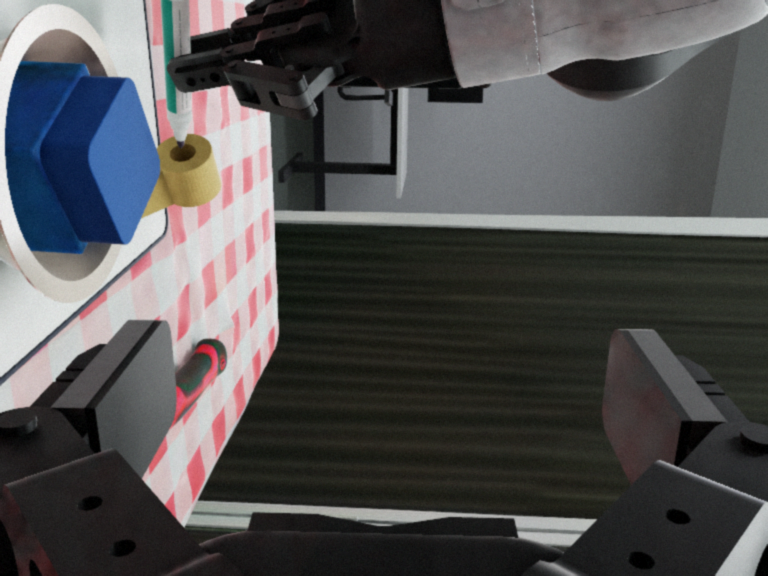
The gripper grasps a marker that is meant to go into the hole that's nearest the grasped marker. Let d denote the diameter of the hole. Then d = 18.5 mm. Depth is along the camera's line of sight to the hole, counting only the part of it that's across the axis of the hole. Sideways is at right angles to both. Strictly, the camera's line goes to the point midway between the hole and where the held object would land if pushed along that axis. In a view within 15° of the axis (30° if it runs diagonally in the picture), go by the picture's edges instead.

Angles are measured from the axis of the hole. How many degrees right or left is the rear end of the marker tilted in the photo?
12° right.
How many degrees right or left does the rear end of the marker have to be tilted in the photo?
12° left.
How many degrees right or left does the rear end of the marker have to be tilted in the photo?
12° left.
